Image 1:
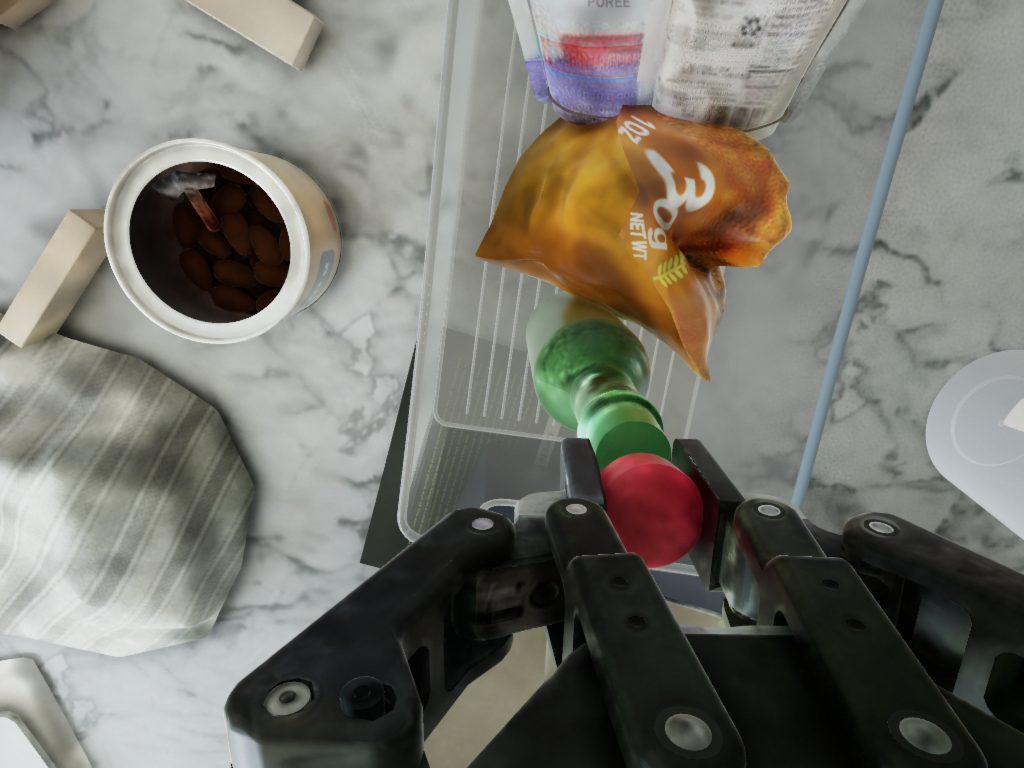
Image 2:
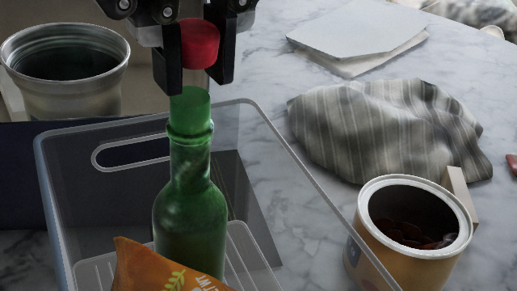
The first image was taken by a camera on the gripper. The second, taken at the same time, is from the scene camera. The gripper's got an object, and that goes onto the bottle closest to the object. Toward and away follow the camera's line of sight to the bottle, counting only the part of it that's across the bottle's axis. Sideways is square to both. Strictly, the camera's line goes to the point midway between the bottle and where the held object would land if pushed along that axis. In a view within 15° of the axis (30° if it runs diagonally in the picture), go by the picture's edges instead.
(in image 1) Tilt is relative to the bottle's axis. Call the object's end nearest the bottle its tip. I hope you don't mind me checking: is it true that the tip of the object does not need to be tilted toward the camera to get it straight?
No
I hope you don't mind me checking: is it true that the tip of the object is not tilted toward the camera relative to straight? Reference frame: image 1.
Yes
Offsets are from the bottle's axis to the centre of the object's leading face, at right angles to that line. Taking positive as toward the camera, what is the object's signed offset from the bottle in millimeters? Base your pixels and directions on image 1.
-0.7 mm
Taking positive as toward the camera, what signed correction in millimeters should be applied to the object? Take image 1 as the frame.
+0.7 mm
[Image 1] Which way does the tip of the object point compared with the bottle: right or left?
Left
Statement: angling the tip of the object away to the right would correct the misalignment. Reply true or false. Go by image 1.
true
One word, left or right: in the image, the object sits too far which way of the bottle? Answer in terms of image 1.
left
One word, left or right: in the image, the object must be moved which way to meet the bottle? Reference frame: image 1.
right
